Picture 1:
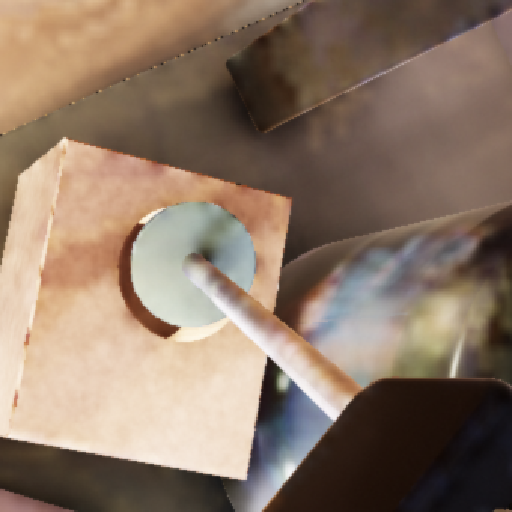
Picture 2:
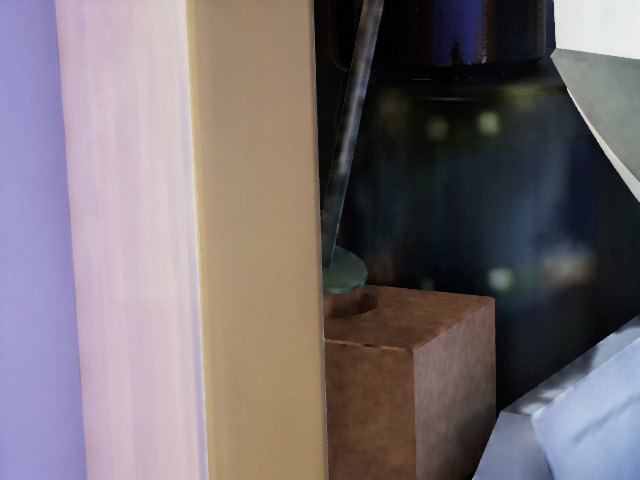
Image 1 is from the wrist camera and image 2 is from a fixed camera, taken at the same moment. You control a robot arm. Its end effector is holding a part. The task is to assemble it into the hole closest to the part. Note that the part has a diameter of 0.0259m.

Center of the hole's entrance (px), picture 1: x=182, y=273
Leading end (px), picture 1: x=192, y=264
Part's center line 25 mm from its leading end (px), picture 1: x=218, y=287
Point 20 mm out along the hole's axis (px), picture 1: x=220, y=264
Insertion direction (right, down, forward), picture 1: [-0.31, 0.08, 0.95]
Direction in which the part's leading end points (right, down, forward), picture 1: [-0.12, -0.19, 0.97]
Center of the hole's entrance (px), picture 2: x=327, y=303
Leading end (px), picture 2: x=320, y=270
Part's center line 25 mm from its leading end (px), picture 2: x=336, y=190
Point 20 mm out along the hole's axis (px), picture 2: x=324, y=233
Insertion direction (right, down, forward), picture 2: [0.04, 0.97, 0.24]
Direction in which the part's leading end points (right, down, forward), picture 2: [-0.17, 0.87, 0.47]
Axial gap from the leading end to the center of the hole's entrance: 10 mm
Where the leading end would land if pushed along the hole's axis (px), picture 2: x=321, y=305
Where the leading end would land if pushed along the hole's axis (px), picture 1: x=174, y=268
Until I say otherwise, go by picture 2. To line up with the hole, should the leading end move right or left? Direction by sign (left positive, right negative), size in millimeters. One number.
-1
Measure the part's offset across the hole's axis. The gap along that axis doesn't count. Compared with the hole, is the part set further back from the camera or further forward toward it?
Further forward
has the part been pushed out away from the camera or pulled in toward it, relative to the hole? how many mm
pulled in toward the camera, 2 mm
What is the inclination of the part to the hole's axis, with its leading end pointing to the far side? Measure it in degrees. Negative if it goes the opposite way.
15
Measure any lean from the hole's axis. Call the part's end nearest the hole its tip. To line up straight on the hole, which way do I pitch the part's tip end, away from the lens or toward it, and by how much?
Toward the lens, 15°
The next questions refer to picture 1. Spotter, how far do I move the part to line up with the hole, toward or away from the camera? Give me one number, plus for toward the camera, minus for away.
-2 mm
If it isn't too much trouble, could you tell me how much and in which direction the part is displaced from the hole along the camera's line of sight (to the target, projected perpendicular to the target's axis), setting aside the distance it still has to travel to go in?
2 mm toward the camera
